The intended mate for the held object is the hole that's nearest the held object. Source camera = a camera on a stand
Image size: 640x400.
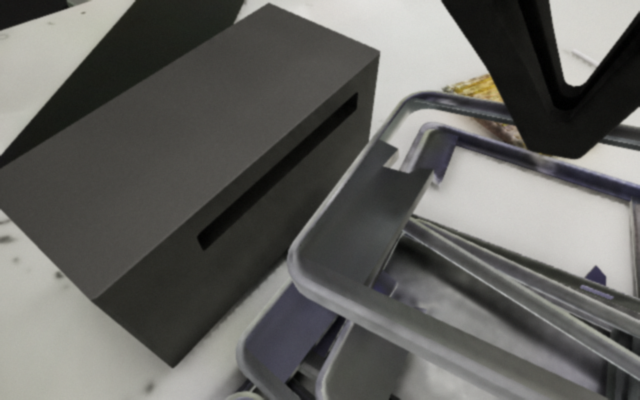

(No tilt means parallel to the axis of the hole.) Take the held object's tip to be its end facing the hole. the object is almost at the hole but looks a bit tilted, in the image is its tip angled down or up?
its tip is angled down.
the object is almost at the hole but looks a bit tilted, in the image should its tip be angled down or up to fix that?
its tip should be angled up.
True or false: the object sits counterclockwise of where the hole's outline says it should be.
True.
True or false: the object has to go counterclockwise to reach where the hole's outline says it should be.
False.
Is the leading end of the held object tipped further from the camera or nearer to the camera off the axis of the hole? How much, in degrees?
7.3° further
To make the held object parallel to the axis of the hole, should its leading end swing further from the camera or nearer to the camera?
Nearer
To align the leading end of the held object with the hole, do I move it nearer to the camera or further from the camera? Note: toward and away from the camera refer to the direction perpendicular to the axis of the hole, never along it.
Further
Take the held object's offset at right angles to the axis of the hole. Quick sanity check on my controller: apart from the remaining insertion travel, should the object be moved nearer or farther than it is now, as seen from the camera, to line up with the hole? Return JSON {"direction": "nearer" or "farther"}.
{"direction": "farther"}
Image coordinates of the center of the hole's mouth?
[289, 162]
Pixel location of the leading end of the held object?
[353, 171]
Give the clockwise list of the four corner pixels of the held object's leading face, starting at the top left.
[404, 92], [405, 111], [288, 270], [281, 254]
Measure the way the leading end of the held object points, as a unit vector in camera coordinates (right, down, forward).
[-0.82, -0.30, 0.49]
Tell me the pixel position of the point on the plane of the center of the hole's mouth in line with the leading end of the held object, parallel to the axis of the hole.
[290, 134]
